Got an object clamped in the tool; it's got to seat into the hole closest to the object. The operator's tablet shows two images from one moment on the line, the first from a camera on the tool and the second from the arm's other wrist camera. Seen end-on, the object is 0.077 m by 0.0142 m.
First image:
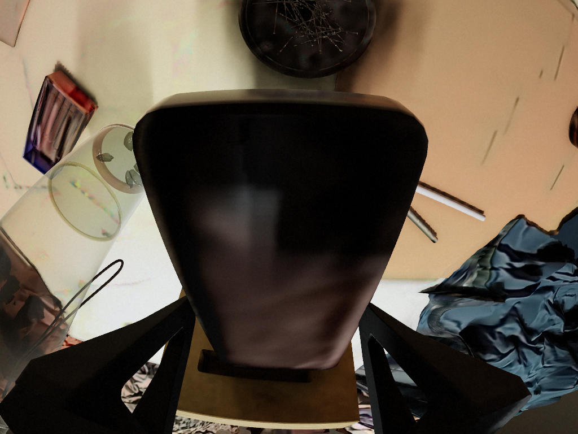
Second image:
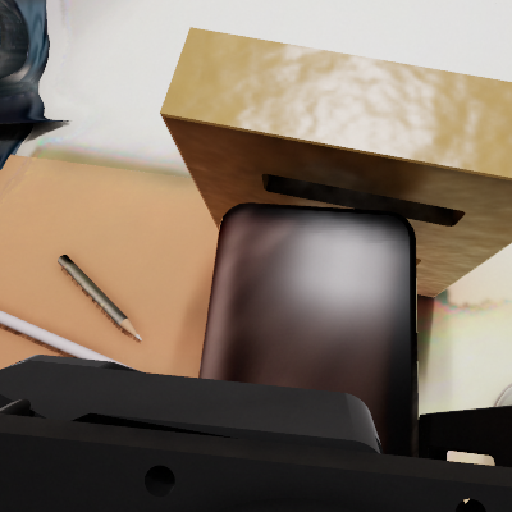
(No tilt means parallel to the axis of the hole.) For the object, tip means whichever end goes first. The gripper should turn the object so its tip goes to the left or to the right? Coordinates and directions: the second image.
So the tip goes to the right.
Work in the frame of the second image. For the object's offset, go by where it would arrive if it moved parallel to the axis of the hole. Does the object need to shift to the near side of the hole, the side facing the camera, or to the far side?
near
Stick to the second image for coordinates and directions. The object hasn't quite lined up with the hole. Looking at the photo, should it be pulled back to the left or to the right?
It should be pulled back to the right.
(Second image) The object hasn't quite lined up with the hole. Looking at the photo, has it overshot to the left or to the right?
It has overshot to the left.
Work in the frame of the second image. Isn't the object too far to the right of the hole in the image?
No
